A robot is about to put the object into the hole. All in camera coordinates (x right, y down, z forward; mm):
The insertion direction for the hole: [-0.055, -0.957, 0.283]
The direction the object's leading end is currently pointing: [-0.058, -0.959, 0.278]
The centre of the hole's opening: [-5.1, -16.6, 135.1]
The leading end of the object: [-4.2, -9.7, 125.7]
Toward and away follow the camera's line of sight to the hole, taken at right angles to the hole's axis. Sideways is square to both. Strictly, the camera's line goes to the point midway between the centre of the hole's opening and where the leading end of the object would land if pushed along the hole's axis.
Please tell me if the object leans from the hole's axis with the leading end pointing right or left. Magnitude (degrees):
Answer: 0°

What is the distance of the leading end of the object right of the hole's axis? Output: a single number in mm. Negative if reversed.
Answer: 0.3

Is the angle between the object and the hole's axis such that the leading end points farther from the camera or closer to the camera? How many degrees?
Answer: 0°

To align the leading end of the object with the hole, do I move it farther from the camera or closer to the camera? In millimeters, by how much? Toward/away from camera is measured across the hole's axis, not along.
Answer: 7.0 mm farther
